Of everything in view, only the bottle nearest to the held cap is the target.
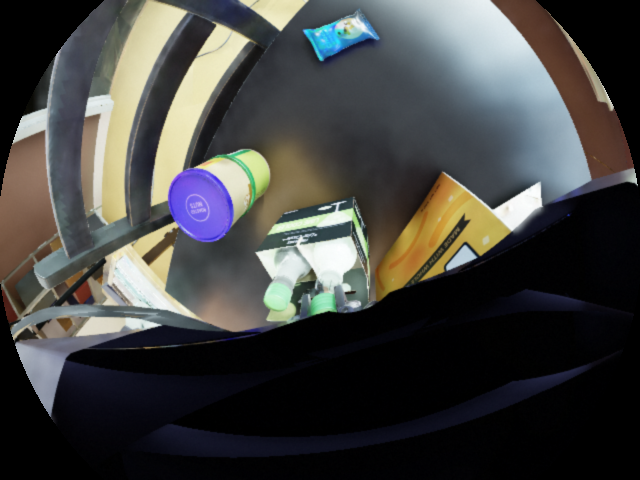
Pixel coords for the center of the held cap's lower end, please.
(325, 302)
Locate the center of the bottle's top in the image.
(326, 297)
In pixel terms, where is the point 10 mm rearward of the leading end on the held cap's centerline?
(326, 310)
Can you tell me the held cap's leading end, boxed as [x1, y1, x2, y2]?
[310, 292, 340, 311]
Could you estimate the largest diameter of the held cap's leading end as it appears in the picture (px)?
29
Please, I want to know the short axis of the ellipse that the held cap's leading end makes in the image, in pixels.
19
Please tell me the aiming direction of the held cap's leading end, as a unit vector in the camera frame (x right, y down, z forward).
[-0.05, -0.52, 0.86]
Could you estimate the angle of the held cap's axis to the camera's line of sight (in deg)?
47
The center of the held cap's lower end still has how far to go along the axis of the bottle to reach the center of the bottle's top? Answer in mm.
3.0 mm
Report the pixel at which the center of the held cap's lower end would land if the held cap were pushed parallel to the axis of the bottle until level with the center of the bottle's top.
(325, 299)
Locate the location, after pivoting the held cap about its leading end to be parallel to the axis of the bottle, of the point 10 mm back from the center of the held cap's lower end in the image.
(323, 310)
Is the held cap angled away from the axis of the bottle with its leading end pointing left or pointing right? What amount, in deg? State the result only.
12 degrees left
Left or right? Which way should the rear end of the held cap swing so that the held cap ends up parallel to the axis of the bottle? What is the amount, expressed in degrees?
12 degrees left
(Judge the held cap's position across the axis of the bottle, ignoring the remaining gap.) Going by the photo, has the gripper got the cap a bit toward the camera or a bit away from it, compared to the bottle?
A bit away from the camera, 2.7 mm.
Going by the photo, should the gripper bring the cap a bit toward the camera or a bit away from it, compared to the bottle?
A bit toward the camera, 2.7 mm.
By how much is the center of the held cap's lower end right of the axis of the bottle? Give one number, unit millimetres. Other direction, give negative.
0.0
